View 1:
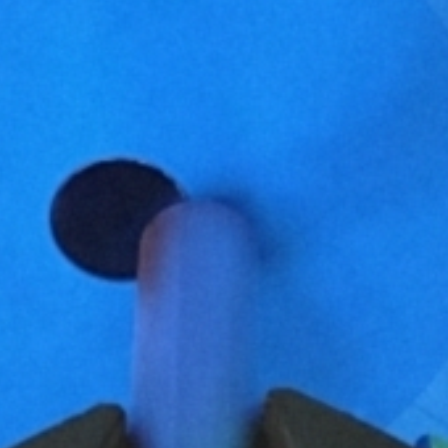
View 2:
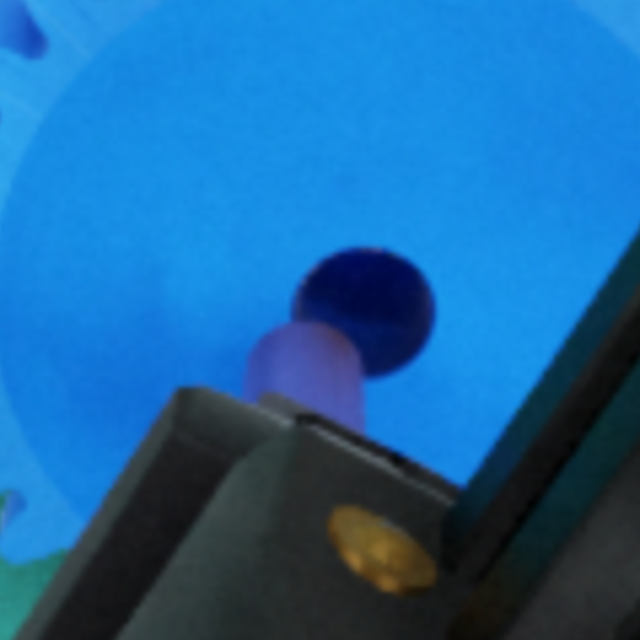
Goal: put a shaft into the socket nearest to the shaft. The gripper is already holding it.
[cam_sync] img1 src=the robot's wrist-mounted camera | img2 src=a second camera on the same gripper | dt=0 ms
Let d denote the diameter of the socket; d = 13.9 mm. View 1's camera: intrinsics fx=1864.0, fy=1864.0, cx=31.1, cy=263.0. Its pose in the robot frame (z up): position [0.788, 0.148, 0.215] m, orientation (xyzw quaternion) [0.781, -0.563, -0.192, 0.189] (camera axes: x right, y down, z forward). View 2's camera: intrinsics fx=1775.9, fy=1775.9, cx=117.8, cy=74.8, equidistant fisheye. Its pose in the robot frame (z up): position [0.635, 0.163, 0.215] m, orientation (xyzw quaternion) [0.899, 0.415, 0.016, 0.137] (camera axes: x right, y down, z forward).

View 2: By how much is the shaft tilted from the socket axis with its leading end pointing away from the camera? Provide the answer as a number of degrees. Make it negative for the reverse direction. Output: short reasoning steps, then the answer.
If it were straight, the shaft would be seen about 25° from end-on
It's seen about 24° from end-on
Its rear end leans 25 - 24 = 1° closer to the camera, so its leading end points farther from the camera
Answer: 1
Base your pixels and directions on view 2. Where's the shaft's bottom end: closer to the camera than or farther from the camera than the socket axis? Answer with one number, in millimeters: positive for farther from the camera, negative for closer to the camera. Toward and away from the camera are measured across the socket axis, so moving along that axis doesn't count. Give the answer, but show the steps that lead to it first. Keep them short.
View 2: leading end at [303, 373], socket at [363, 315]
View 1: leading end at [198, 249], socket at [120, 221]
Let g be the gap along the axis, d the offset away from view 2's camera, and s the offset to the right in view 2
s ≈ -6.5 mm
In view 2 it looks 5.2 mm out along the axis: 0.39 g + 0.92 d + 0.04 s = 5.2
In view 1 it looks 2.1 mm out along the axis: 0.49 g - 0.57 d - 0.65 s = 2.1
Solving: g = 1.7 mm, d = 5.2 mm
Answer: 5.2
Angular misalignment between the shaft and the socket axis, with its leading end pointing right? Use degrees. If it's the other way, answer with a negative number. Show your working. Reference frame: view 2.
Leading end at [303, 373]
10 mm back along its center line: [302, 415]
If it were straight, that would be at [305, 416]
The difference has a component of 2.2 px left
At about 10.28 px/mm, that's 2.2 / 10.28 = 0.2 mm
Its rear end leans asin(0.2 / 10) = 1° that way, so its leading end points right
Answer: 1
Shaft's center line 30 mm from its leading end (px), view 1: [196, 425]
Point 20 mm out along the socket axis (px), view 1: [110, 325]
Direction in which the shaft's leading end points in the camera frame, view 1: [0.08, -0.53, 0.84]
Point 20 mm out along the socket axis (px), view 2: [372, 399]
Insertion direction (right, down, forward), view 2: [0.08, -0.26, 0.96]
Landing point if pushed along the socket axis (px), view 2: [303, 366]
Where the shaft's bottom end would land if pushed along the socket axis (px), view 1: [198, 240]
